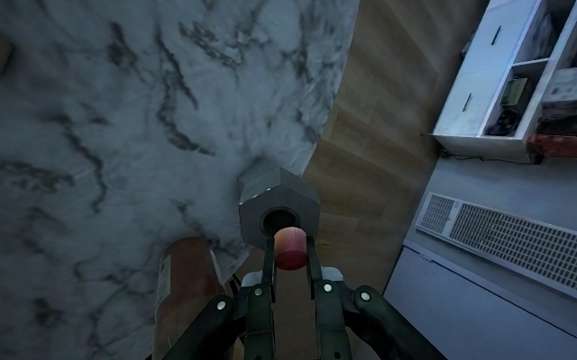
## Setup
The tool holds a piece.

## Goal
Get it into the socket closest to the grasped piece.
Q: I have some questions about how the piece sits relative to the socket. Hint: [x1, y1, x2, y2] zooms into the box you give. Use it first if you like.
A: [230, 190, 330, 290]
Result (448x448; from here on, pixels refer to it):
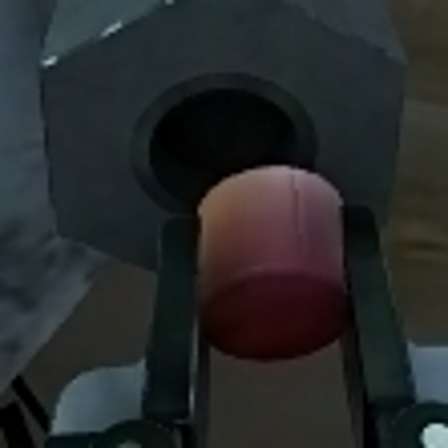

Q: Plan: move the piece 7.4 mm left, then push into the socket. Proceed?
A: No. Tilt the piece's rear end 10° closer to the camera, pivoting on its leading end. Then make that move, and slide it straight in.
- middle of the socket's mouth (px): [224, 152]
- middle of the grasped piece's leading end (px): [270, 215]
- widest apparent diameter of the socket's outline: 150 px
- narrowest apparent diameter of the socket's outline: 122 px
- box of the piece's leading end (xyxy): [197, 166, 342, 260]
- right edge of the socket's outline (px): [299, 146]
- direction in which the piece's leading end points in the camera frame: [-0.06, -0.58, 0.81]
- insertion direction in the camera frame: [-0.06, -0.42, 0.90]
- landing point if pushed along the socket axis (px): [263, 147]
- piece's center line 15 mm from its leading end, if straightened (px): [276, 283]
